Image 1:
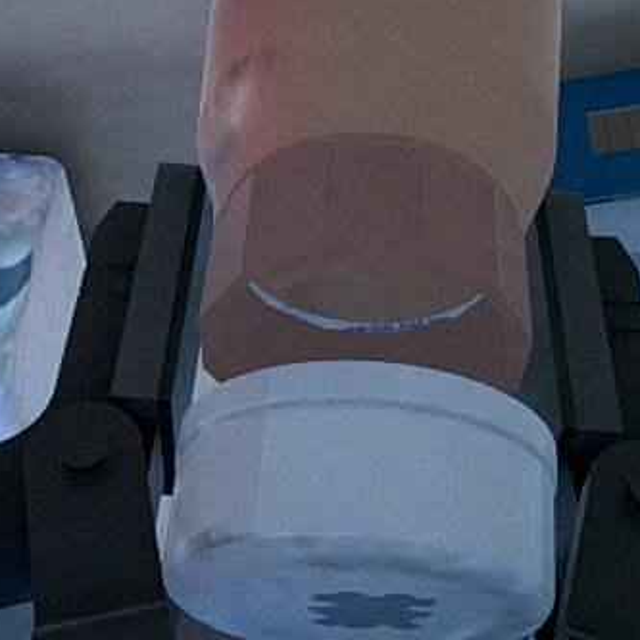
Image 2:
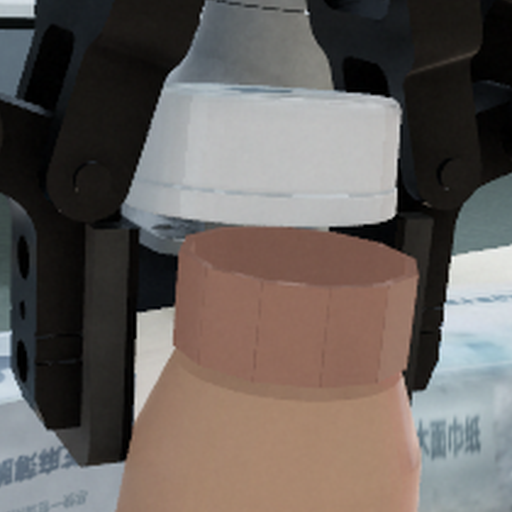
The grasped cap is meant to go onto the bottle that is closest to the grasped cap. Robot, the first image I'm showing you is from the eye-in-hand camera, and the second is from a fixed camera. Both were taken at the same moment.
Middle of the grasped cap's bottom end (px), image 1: (365, 448)
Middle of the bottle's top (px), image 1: (362, 357)
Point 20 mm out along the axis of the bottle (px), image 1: (357, 539)
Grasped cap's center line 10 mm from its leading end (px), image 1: (361, 538)
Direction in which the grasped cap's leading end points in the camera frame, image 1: [0.08, -0.79, 0.60]
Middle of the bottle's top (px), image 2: (300, 253)
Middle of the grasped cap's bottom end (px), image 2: (260, 207)
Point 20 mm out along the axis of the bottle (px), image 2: (312, 116)
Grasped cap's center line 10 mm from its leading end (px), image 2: (263, 140)
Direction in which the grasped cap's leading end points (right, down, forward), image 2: [-0.06, 0.98, 0.19]
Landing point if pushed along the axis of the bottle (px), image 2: (258, 234)
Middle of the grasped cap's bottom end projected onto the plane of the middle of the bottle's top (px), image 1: (366, 414)
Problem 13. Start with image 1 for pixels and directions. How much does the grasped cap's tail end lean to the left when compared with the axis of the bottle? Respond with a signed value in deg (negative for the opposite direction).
1
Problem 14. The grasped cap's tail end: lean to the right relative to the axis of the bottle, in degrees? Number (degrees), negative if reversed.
-1
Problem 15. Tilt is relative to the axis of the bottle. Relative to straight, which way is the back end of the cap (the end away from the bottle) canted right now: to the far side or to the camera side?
Far side
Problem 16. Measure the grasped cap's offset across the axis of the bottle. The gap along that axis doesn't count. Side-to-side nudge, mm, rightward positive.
-0.6 mm
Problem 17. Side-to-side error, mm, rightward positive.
0.6 mm
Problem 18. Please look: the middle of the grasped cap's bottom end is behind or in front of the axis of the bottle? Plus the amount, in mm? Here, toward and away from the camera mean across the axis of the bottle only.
11.4 mm behind
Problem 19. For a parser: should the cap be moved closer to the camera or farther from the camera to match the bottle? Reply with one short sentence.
It should be moved closer to the camera.
